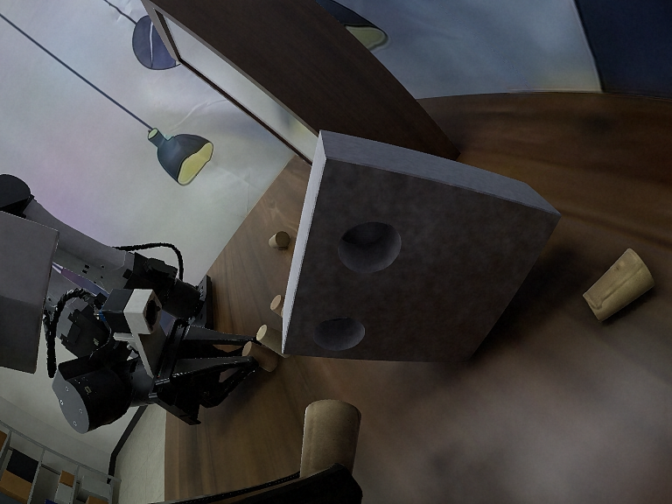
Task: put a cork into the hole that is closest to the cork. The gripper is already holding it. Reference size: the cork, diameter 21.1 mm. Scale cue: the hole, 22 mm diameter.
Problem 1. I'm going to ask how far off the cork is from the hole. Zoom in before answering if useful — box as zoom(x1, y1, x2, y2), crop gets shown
zoom(160, 260, 400, 500)
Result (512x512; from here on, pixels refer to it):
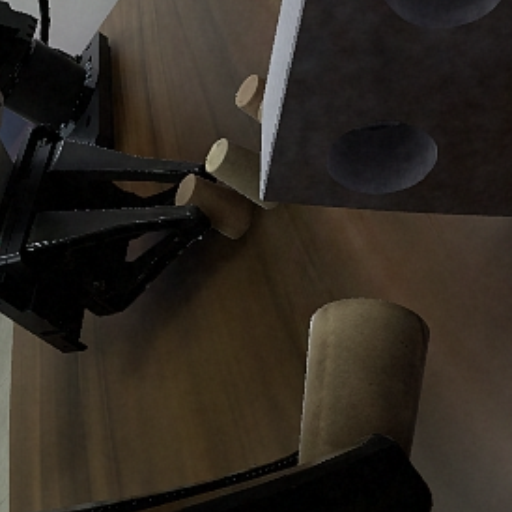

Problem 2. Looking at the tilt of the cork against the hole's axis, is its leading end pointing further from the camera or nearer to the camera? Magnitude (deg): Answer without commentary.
5.6 degrees further

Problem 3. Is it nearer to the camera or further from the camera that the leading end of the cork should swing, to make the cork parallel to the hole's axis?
nearer
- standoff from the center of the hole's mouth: 34 mm
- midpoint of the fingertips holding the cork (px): (360, 476)
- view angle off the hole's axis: 49.9 degrees

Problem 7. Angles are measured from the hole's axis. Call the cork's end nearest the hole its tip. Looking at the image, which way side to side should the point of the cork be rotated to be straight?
Left

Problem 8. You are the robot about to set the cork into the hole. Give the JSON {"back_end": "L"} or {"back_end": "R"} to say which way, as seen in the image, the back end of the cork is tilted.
{"back_end": "L"}
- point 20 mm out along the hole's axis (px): (392, 242)
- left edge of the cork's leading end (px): (310, 326)
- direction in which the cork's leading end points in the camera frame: [0.09, -0.51, 0.85]
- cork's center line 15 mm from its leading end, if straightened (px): (377, 406)
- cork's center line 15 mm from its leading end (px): (361, 403)
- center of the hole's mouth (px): (381, 159)
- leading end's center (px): (369, 330)

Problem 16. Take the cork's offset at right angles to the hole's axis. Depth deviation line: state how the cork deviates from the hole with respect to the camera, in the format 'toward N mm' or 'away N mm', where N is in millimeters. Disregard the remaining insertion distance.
away 7 mm

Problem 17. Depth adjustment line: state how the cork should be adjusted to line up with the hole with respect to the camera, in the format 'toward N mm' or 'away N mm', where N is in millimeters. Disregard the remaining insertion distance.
toward 7 mm
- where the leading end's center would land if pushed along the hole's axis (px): (355, 185)
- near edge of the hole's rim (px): (378, 122)
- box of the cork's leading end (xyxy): [310, 297, 429, 358]
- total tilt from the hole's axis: 11.6 degrees
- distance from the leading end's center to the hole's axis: 9 mm
